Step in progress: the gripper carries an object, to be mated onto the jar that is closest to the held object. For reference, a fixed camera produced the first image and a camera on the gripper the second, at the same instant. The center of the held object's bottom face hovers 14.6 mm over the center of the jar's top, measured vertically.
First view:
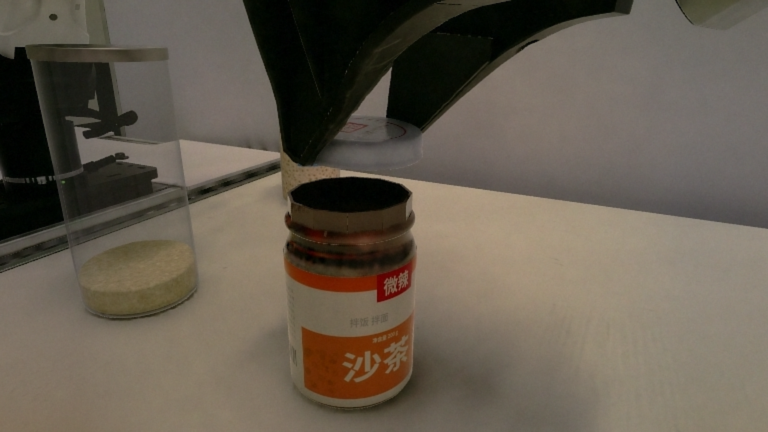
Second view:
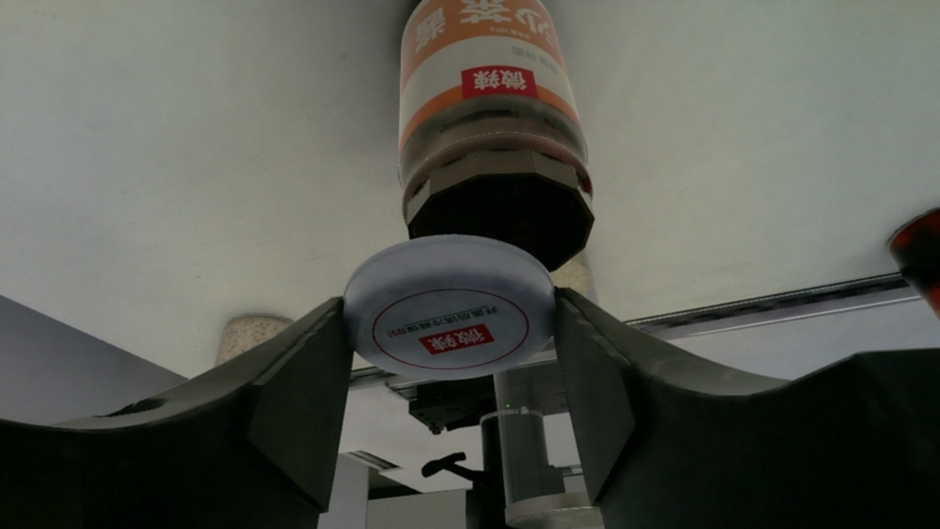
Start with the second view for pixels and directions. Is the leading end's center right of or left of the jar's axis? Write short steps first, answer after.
Leading end at x=450, y=302, jar at x=500, y=237
Gap along the axis ≈ 14.6 mm
Pushed straight on, it lands at x=448, y=262
Its miss has a component of 53.3 px left
Scale that way ≈ 3.24 px/mm
Offset = 53.3 / 3.24 = 16.5 mm
Answer: Left
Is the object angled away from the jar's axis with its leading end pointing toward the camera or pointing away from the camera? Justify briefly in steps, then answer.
If it were straight, the object would be seen about 60° from end-on
It's seen about 56° from end-on
Its back end leans 60 - 56 = 4° toward the camera, so its leading end points away from the camera
Answer: Away
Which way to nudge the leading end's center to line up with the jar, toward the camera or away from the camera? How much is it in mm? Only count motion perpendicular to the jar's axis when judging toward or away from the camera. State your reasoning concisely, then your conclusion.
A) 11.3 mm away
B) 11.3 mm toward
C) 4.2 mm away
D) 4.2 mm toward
The second view: leading end at x=450, y=302, jar at x=500, y=237
The first view: leading end at x=356, y=150, jar at x=350, y=192
Let g be the gap along the axis, d the offset away from the second view's camera, and s the offset to the right in the second view
s ≈ -16.5 mm
In the second view it looks 17.7 mm out along the axis: 0.8 g + 0.59 d + 0.04 s = 17.7
In the first view it looks 3.4 mm across the axis (right is positive): -0.72 d - 0.7 s = 3.4
Solving: g = 14.6 mm, d = 11.3 mm
Answer: B
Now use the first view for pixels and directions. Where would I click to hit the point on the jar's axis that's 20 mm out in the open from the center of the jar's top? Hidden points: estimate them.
x=349, y=148
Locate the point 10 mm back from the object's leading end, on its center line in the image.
x=357, y=129
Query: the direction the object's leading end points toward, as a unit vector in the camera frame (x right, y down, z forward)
[-0.07, 0.92, 0.38]
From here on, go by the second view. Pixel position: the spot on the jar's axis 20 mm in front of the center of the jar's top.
x=506, y=295
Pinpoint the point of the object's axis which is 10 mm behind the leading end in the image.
x=451, y=331
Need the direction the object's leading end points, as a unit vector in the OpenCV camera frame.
[-0.05, -0.79, 0.62]
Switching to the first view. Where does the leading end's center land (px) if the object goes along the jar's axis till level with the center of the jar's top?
x=357, y=180
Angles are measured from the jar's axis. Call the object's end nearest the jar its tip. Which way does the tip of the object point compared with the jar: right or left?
Left
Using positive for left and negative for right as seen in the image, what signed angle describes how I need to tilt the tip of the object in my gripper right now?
-3°
